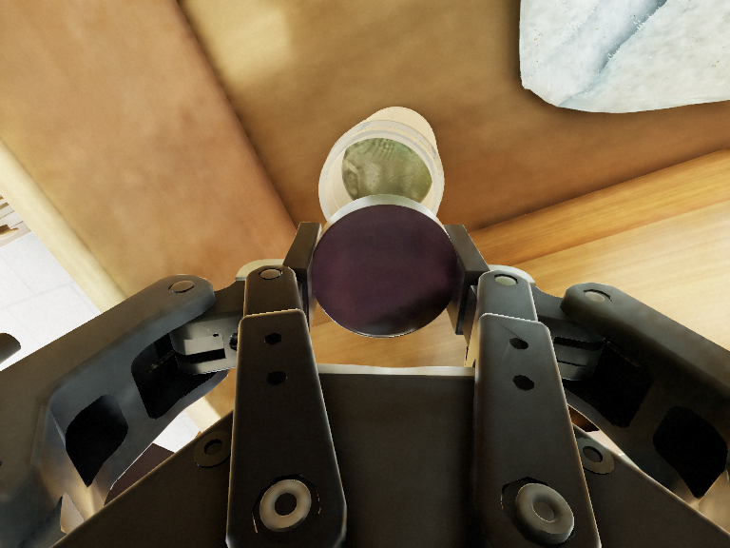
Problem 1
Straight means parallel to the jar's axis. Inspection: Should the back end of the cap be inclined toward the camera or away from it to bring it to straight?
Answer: The back end should be inclined 3° away from the camera.
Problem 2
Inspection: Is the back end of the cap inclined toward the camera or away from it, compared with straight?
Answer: The back end is inclined 3° toward the camera.
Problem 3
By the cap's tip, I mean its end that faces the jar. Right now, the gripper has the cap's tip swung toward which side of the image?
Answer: Left
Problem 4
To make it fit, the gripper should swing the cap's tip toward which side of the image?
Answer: Right
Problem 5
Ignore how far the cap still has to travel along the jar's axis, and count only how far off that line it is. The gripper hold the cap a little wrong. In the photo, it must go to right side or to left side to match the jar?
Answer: Left side
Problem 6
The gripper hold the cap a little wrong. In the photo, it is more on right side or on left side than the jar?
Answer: Right side
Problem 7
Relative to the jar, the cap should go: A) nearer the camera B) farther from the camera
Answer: A
